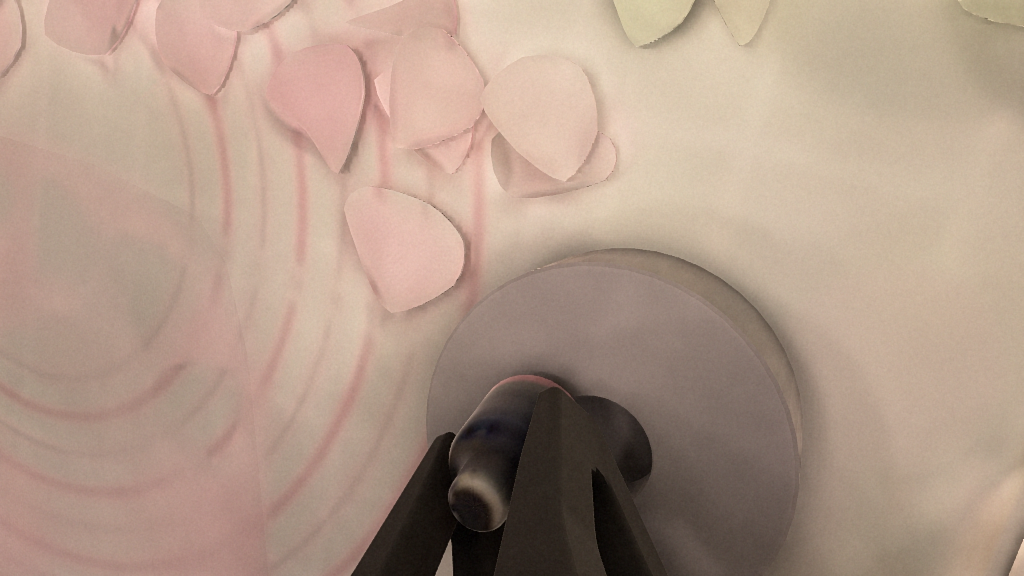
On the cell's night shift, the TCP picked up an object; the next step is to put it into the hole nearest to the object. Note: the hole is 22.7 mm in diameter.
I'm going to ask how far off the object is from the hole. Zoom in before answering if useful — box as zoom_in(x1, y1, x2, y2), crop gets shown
zoom_in(370, 246, 700, 576)
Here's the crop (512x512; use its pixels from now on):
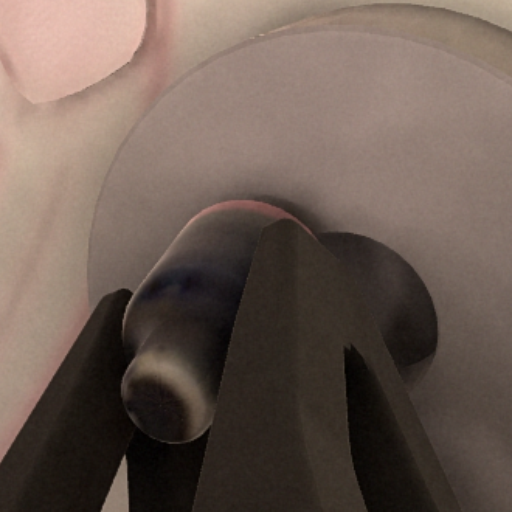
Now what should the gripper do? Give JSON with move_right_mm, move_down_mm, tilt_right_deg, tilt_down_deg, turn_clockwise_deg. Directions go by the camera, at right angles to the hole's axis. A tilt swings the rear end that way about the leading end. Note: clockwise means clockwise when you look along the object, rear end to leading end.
{"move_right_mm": 11.0, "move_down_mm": 5.2, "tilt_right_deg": -5, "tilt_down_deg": -3, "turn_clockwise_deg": 0}
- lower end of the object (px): x=251, y=279
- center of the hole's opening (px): x=346, y=321
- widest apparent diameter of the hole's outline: 189 px
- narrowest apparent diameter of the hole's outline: 164 px
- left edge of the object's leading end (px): x=171, y=270
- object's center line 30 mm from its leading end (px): x=167, y=397
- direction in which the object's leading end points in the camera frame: [0.30, -0.21, 0.93]
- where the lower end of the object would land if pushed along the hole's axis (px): x=263, y=268
